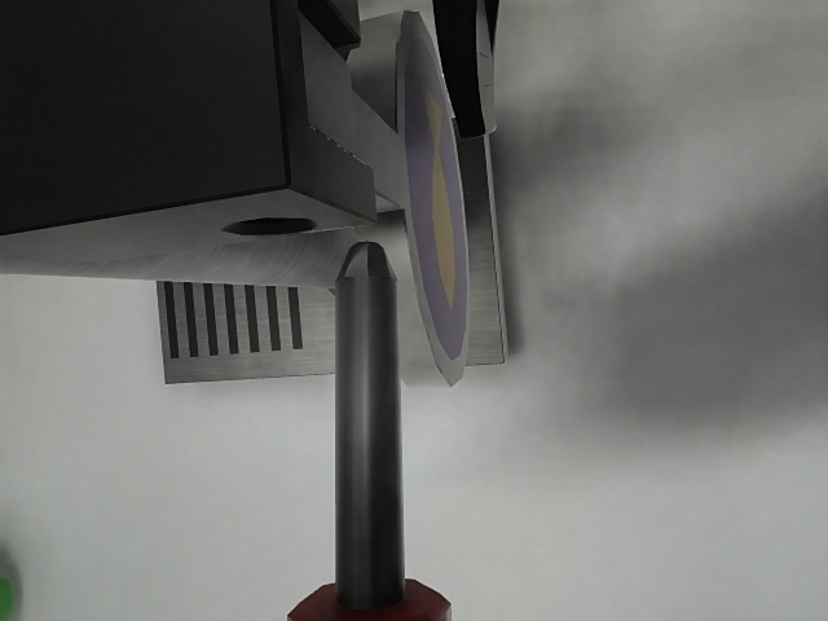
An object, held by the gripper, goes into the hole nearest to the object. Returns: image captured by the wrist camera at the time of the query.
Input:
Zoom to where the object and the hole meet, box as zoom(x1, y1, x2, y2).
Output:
zoom(140, 130, 560, 550)
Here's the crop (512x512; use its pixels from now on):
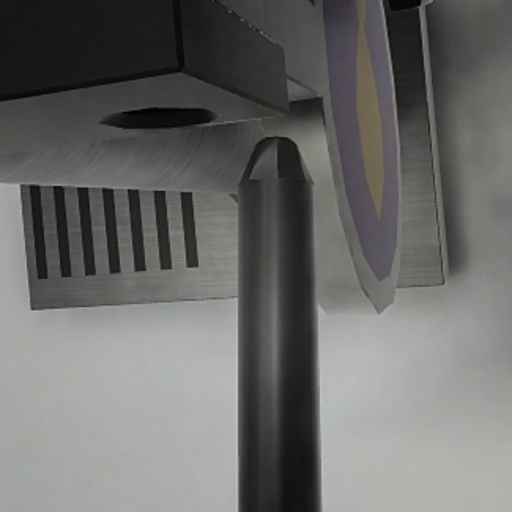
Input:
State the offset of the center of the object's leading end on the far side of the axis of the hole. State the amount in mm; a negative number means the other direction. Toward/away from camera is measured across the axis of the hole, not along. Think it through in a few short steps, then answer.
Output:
Leading end at (276, 140), hole at (161, 114)
Gap along the axis ≈ 2.6 mm
Pushed straight in, it lands at (273, 110)
Its miss has a component of 2.6 px away from the camera
Scale that way ≈ 2.18 px/mm
Offset = 2.6 / 2.18 = 1.2 mm
So: 1.2
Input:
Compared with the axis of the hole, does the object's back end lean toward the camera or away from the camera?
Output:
Toward
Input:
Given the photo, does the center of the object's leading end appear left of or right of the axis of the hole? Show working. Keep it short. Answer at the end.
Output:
Leading end at (276, 140), hole at (161, 114)
Gap along the axis ≈ 2.6 mm
Pushed straight in, it lands at (273, 110)
Its miss has a component of 112.5 px right
Scale that way ≈ 12.16 px/mm
Offset = 112.5 / 12.16 = 9.3 mm
So: Right
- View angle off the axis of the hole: 80°
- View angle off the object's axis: 73°
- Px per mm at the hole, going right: 12.6
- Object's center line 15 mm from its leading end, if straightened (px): (292, 315)
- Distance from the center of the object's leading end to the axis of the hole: 9.3 mm
